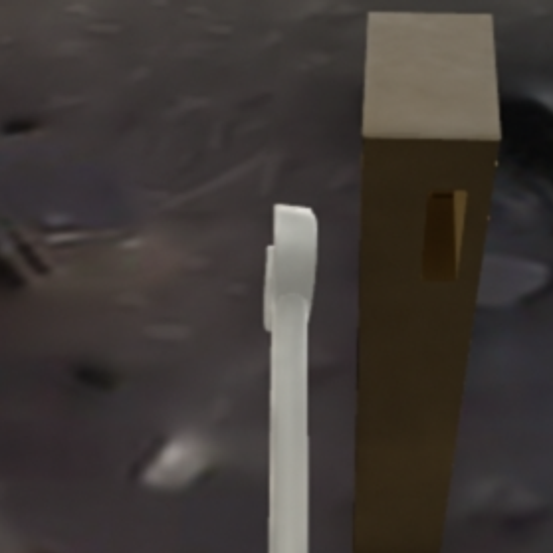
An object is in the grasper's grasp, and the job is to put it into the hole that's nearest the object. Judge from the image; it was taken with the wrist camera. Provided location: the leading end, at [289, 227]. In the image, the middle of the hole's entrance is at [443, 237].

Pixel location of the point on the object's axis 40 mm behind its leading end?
[288, 488]

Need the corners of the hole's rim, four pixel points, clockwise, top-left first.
[428, 190], [467, 190], [456, 281], [420, 280]

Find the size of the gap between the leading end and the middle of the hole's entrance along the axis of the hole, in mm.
14.3 mm

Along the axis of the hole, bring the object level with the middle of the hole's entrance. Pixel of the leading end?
[296, 163]

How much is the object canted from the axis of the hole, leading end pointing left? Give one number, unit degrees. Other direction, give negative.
3

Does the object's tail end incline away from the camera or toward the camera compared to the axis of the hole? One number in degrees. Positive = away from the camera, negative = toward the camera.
10

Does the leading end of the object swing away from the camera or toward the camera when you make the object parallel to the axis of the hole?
Away

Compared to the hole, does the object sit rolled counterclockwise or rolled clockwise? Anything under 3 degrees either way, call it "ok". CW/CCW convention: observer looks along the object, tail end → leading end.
Clockwise

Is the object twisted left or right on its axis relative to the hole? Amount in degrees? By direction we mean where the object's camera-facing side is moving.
Right, 11 degrees

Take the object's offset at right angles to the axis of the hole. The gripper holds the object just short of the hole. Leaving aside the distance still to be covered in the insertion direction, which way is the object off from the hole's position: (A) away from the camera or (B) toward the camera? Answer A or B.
B

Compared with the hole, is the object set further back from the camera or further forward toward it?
Further forward

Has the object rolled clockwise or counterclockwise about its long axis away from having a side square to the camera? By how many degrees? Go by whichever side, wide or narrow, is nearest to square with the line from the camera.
Clockwise, 8 degrees
